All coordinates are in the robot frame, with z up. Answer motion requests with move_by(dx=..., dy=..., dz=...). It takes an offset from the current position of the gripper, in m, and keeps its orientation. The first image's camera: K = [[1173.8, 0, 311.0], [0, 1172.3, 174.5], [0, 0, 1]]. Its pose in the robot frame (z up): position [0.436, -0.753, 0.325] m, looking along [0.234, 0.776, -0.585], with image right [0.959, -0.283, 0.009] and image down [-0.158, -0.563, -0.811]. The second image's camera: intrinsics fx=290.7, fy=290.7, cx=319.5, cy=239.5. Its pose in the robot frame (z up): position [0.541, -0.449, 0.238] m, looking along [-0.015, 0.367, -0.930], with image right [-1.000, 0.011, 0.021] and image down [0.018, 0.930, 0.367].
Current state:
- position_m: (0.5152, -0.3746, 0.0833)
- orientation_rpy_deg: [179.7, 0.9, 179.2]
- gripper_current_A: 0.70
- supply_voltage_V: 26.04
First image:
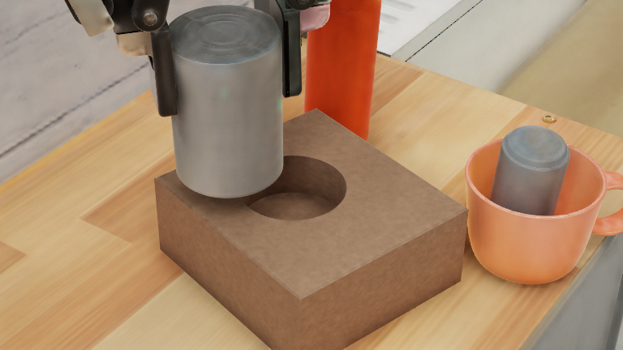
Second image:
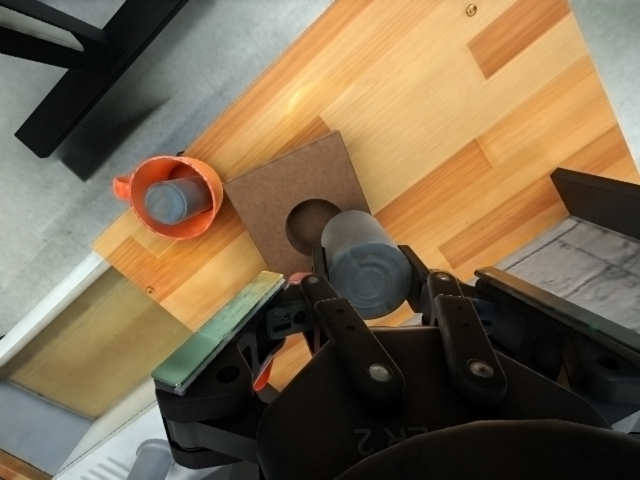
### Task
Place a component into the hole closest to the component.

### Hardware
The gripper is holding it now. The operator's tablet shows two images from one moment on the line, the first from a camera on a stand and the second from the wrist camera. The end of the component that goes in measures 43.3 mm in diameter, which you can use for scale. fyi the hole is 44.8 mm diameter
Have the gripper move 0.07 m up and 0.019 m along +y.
move_by(dx=0.0000, dy=0.0190, dz=0.0700)
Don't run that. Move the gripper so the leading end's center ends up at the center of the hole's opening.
move_by(dx=0.0249, dy=-0.0045, dz=-0.0123)
